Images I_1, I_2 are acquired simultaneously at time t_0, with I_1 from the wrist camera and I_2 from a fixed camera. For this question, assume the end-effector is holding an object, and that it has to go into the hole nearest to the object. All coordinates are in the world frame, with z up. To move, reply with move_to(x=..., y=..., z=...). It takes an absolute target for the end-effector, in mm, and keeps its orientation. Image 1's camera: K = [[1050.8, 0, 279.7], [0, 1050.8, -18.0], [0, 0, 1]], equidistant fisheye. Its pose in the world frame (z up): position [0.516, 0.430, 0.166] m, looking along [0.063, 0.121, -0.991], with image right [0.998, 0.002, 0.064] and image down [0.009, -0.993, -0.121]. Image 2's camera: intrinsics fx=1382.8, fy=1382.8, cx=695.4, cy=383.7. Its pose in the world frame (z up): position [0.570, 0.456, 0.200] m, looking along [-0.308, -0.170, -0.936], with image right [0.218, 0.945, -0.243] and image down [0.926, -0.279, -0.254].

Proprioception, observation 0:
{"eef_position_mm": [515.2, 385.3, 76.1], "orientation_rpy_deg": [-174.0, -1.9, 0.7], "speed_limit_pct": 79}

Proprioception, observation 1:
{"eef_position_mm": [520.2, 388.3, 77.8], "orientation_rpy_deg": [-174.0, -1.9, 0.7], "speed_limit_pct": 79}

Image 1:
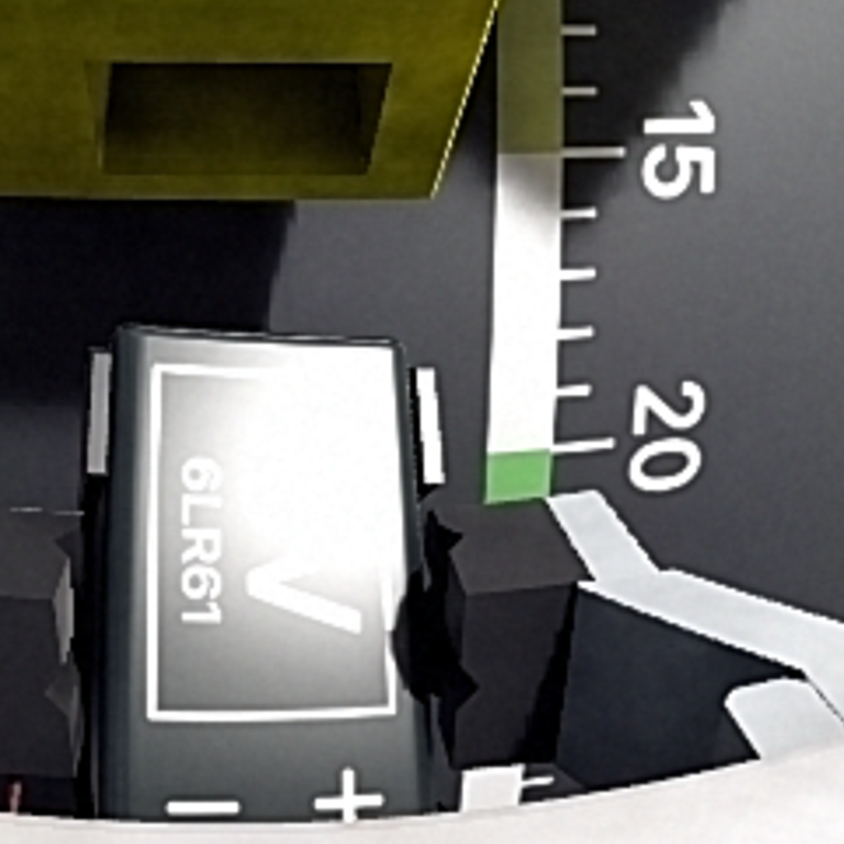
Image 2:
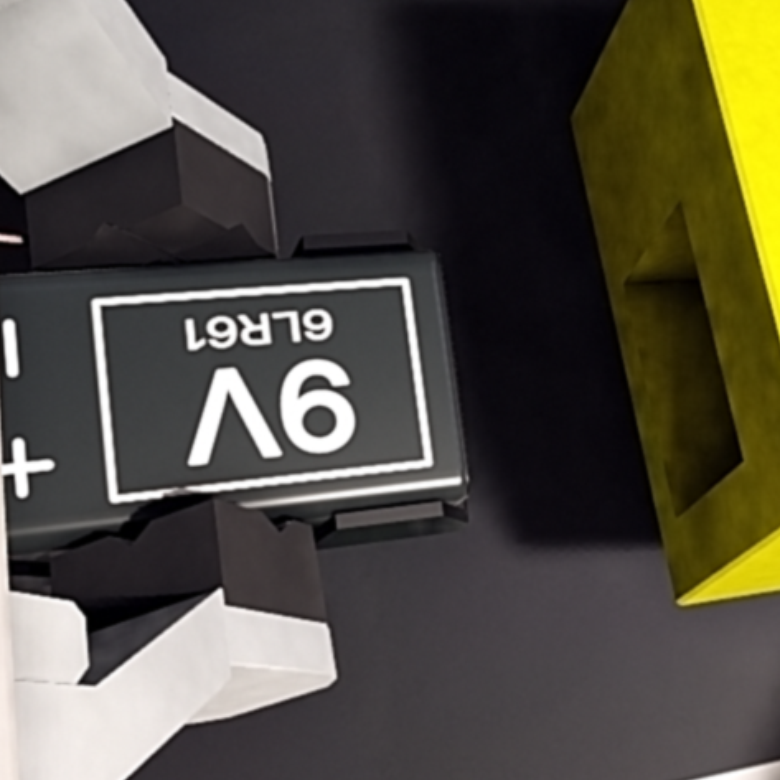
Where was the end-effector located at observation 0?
[515.2, 385.3, 76.1]
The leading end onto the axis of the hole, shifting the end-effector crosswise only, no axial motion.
move_to(x=519.7, y=388.2, z=77.7)
